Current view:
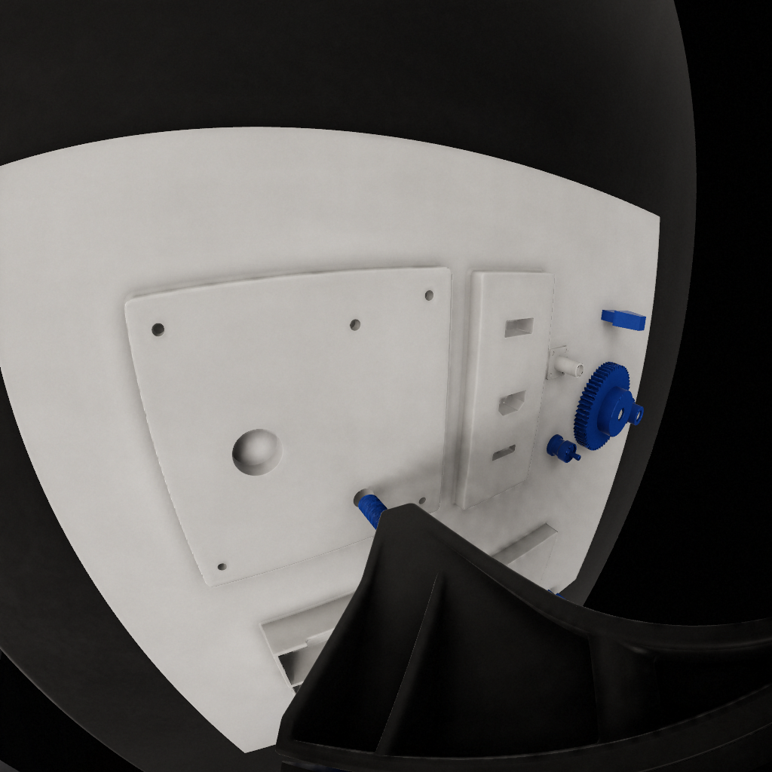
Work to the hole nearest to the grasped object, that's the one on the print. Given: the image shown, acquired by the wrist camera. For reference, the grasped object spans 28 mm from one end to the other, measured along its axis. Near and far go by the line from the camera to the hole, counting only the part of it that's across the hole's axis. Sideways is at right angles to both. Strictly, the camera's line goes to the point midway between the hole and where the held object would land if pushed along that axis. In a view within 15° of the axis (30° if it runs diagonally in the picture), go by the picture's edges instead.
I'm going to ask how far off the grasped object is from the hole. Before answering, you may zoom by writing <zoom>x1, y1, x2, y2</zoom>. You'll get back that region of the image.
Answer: <zoom>320, 450, 420, 550</zoom>
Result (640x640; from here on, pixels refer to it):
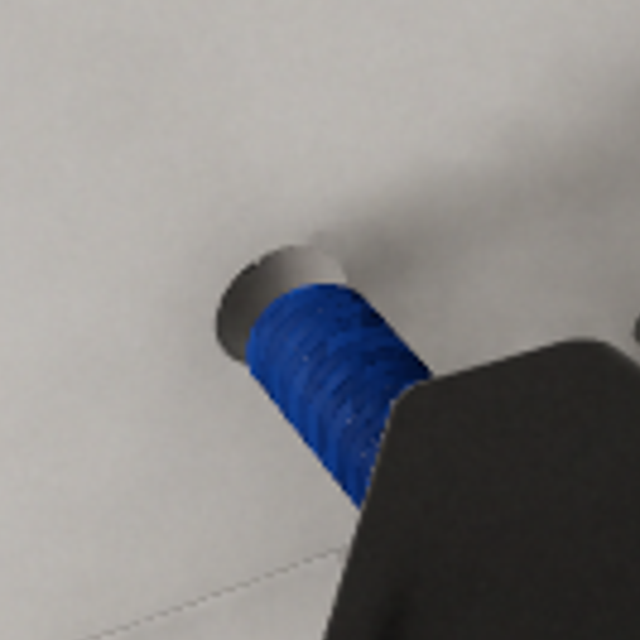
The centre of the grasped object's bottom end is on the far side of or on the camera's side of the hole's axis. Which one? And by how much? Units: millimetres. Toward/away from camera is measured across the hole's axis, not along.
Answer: 5.3 mm to the camera's side
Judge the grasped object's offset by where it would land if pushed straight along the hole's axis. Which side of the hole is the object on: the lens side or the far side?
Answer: the lens side
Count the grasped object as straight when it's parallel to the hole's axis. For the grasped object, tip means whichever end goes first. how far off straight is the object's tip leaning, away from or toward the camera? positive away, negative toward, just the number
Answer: +7°
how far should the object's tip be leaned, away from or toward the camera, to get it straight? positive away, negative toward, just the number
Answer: -7°
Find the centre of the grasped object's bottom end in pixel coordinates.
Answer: [309, 337]
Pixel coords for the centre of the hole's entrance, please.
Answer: [281, 307]
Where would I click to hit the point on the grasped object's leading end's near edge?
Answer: [273, 295]
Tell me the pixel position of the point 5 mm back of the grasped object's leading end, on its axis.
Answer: [344, 379]
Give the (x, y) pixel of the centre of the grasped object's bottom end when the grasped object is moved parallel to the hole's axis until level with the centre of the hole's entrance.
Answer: [243, 259]
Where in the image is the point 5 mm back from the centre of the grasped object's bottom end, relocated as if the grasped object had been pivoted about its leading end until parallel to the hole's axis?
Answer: [349, 384]
